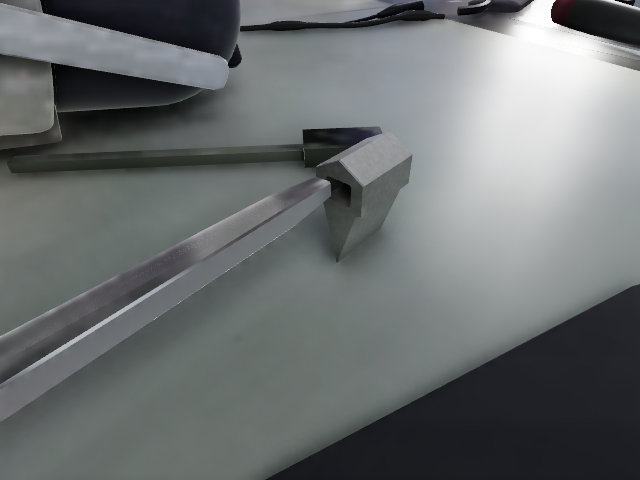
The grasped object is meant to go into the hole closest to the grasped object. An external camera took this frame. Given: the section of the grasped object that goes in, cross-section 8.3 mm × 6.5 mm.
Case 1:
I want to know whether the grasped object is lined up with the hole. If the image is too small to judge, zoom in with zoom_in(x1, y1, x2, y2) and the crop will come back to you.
zoom_in(260, 130, 390, 260)
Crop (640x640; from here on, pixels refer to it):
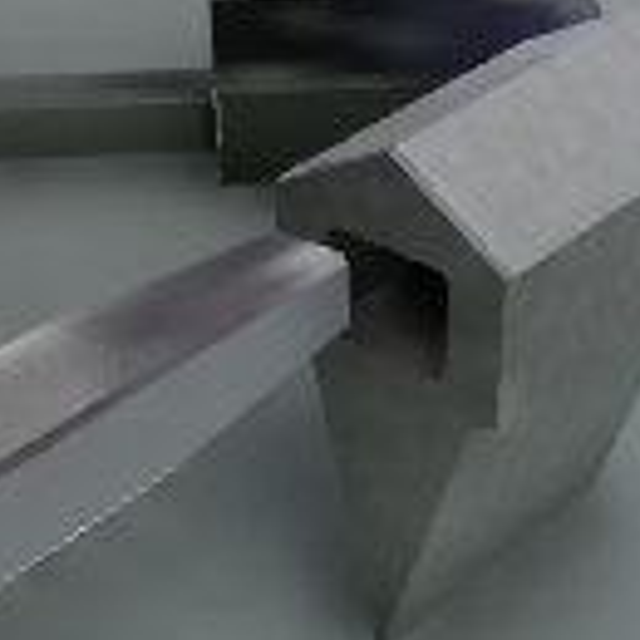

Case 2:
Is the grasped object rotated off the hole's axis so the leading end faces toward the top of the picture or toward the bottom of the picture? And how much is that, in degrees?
0 degrees

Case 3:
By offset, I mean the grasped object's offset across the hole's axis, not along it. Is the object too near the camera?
Yes

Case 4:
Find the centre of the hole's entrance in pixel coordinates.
[384, 303]

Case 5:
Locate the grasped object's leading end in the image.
[310, 278]

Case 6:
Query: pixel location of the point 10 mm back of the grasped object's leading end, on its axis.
[186, 352]

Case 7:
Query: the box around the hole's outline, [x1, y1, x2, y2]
[325, 221, 449, 385]

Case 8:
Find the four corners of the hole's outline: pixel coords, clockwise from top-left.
[325, 221], [449, 275], [444, 385], [325, 329]

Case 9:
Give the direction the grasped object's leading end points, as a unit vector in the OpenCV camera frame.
[0.67, -0.47, 0.58]

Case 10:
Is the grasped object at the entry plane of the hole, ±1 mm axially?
no

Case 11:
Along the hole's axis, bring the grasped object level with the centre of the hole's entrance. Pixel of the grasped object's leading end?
[365, 245]
